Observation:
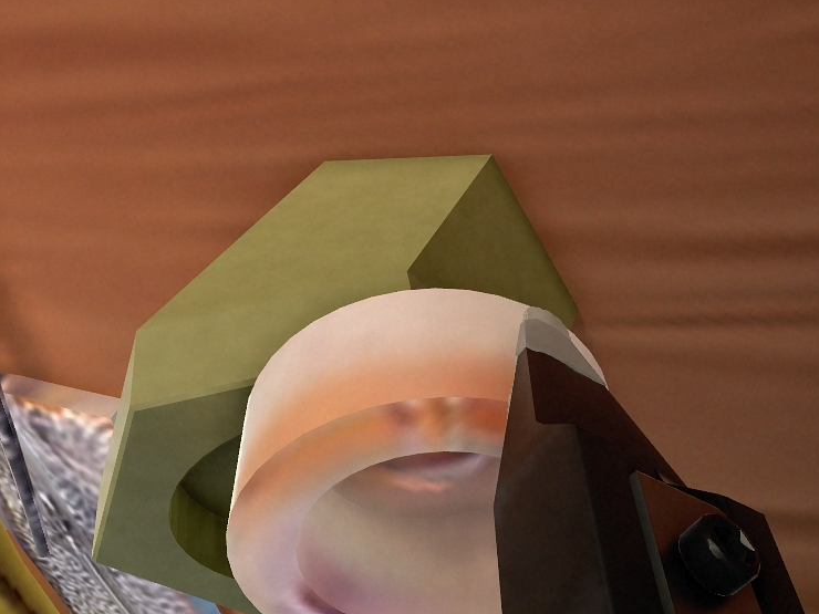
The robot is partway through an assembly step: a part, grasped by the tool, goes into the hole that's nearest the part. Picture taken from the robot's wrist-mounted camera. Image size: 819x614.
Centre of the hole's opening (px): (332, 509)
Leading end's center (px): (429, 436)
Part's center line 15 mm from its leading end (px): (436, 524)
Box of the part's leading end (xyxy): [244, 289, 610, 549]
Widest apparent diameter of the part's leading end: 366 px
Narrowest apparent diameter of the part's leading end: 259 px
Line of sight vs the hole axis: 58.0°
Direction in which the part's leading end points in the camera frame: [-0.05, -0.61, 0.79]
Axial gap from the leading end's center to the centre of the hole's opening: 7 mm
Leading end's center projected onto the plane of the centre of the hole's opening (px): (421, 398)
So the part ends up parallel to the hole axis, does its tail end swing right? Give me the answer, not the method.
Yes
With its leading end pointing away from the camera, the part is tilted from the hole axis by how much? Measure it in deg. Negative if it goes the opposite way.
+8.3
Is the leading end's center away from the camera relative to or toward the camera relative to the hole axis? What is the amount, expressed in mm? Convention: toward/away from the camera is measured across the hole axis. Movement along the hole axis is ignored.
Toward, 25 mm
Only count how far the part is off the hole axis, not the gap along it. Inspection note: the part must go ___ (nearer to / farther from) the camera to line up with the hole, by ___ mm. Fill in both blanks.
Farther from, 25 mm
